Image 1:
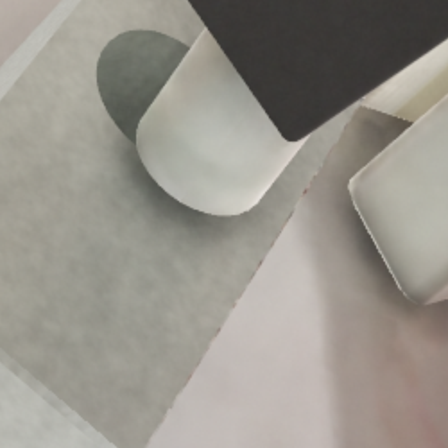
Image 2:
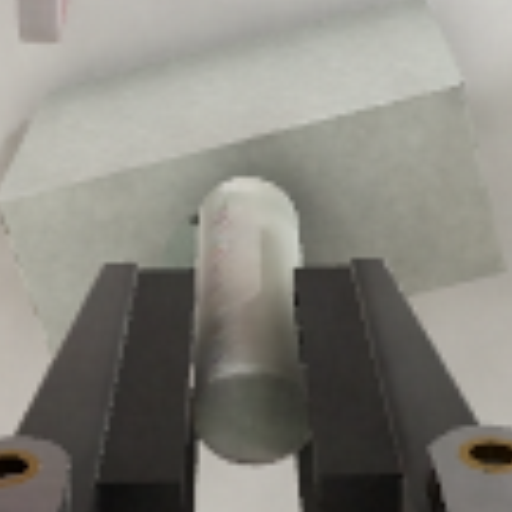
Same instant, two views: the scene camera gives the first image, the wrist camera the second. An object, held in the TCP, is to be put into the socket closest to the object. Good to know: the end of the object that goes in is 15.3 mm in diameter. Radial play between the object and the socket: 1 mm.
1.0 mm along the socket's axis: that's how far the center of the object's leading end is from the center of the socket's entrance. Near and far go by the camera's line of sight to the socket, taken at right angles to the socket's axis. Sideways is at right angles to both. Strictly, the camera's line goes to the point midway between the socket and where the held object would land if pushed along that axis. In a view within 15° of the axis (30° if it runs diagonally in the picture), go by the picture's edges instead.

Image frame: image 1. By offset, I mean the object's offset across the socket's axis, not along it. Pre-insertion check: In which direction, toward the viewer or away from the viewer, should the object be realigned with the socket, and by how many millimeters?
Away from the viewer, 6 mm
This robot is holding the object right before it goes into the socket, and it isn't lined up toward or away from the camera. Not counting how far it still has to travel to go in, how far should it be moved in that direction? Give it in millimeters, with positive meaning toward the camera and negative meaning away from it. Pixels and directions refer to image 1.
-6 mm
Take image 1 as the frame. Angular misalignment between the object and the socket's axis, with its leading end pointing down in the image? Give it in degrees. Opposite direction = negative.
8
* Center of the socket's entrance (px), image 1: [166, 97]
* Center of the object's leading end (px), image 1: [194, 167]
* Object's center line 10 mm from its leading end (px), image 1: [237, 109]
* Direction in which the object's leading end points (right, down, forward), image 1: [-0.44, 0.62, 0.65]
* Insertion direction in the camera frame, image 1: [-0.53, 0.53, 0.67]
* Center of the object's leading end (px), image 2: [248, 215]
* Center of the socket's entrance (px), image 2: [219, 261]
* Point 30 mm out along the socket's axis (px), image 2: [211, 361]
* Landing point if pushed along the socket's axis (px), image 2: [248, 213]
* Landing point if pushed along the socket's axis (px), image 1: [189, 172]
